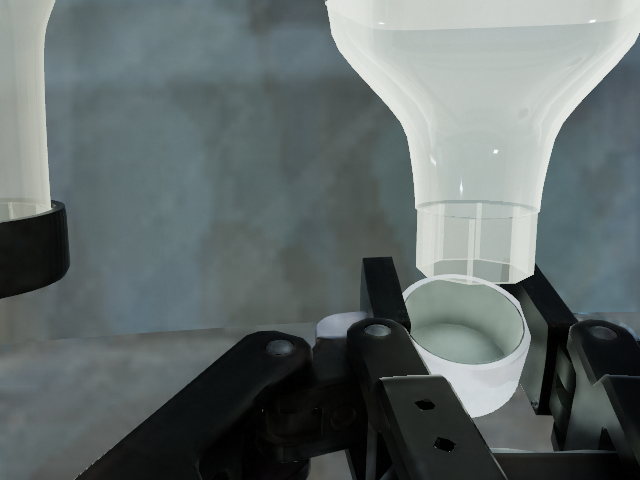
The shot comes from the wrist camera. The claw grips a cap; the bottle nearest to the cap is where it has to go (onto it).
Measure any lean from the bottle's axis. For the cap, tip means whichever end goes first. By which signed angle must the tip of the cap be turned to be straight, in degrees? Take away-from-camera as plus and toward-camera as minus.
+26°

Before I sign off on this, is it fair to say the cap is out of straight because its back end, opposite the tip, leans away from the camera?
Yes

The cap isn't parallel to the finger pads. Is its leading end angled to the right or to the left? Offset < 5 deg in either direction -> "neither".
neither

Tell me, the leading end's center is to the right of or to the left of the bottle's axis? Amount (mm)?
Left, 2 mm
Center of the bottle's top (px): (473, 270)
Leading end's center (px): (462, 318)
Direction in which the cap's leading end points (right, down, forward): [0.01, -0.79, -0.62]
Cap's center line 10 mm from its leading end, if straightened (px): (460, 360)
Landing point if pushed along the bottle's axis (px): (464, 269)
